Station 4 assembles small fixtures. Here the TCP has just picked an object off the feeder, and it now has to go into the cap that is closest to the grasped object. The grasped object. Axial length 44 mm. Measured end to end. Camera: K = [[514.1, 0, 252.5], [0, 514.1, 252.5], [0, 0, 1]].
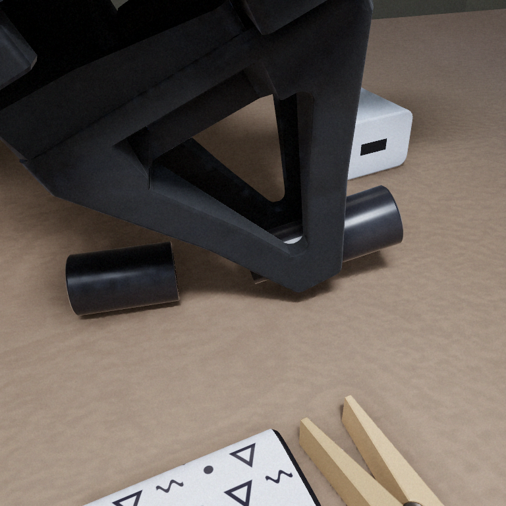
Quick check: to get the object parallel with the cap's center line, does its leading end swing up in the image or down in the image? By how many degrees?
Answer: up, 10.2°
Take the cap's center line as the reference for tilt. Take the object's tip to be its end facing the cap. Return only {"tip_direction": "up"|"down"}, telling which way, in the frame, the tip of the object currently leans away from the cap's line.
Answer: {"tip_direction": "down"}
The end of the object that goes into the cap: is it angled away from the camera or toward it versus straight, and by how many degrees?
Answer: Away from the camera, 9.1°
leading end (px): (247, 261)
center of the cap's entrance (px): (175, 270)
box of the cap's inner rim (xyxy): [171, 244, 179, 296]
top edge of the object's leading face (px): (240, 239)
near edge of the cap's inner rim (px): (174, 270)
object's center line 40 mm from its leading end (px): (379, 217)
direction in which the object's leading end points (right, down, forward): [-0.95, 0.32, 0.02]
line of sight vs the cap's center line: 89.1°
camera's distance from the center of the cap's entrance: 15.2 cm
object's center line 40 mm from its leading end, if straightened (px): (379, 242)
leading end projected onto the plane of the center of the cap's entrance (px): (175, 272)
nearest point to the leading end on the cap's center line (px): (245, 260)
